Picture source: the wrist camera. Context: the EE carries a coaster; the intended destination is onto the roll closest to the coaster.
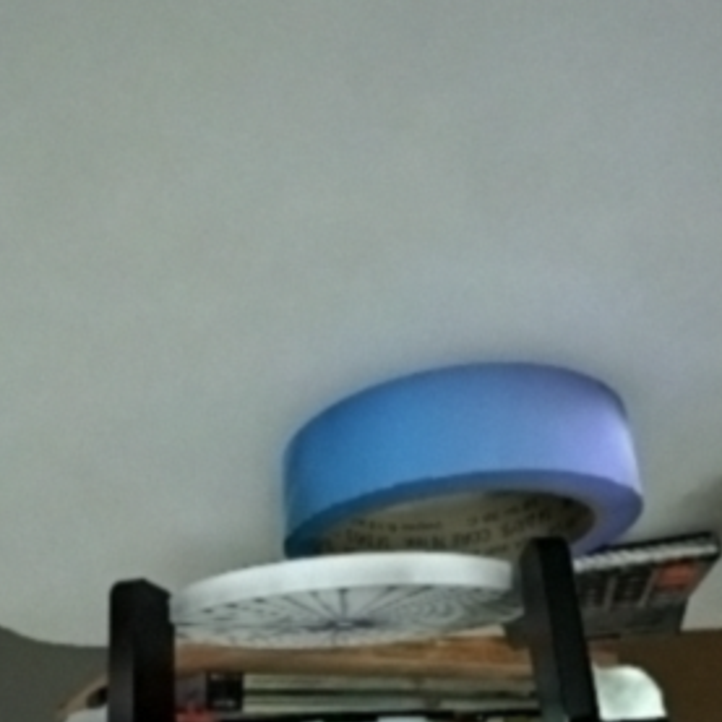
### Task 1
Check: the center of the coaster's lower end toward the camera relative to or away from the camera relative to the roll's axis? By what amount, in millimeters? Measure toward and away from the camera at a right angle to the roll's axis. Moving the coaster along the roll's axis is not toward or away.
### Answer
Unclear from this view: somewhere between 3.0 mm toward and 8.0 mm away. I'd look again from closer, or from another side.
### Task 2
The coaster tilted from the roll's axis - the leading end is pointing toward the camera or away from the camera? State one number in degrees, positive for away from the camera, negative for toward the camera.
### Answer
-1
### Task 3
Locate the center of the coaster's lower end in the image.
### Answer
(348, 599)
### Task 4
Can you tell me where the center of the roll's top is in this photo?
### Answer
(452, 544)
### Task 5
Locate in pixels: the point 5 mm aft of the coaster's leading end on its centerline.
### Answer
(349, 616)
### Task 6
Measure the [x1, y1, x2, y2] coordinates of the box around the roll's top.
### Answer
[283, 468, 642, 586]
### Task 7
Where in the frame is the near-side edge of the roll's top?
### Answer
(469, 471)
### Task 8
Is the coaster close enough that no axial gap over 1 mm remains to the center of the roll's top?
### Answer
No
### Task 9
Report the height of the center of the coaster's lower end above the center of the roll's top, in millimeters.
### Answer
13.2 mm
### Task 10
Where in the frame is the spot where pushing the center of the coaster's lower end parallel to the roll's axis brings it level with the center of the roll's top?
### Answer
(345, 556)
